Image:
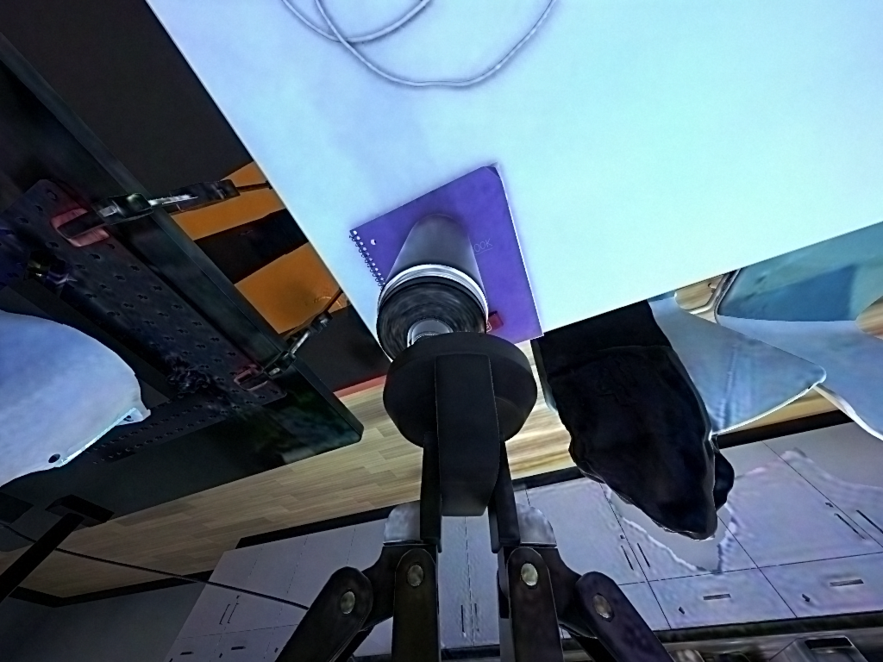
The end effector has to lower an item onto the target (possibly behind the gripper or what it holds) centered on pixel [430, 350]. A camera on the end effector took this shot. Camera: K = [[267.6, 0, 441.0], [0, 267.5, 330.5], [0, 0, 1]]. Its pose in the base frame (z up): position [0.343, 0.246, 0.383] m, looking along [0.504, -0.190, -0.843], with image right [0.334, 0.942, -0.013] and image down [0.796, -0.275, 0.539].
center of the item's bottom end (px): [458, 383]
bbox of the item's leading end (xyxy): [386, 331, 530, 420]
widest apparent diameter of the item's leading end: 145 px
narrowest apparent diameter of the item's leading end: 89 px
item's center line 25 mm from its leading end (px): [461, 427]
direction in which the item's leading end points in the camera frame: [-0.01, -0.67, 0.74]
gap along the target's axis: 28 mm
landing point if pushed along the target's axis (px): [456, 352]

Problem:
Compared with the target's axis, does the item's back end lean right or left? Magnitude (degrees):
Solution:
right, 1 deg

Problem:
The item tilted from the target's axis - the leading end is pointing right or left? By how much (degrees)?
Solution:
left, 1 deg

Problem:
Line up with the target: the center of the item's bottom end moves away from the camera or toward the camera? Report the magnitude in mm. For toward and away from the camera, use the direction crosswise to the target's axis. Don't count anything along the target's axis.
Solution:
toward, 1 mm

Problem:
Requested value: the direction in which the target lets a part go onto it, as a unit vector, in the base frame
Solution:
[0.00, 0.00, -1.00]

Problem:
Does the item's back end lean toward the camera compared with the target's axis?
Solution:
no

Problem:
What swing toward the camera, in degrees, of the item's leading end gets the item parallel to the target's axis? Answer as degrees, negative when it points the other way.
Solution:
-10

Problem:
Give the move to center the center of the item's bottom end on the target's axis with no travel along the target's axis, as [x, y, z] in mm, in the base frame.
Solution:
[-6.3, -15.1, 0.0]

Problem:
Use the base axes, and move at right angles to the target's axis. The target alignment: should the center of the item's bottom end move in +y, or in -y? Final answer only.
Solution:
-y
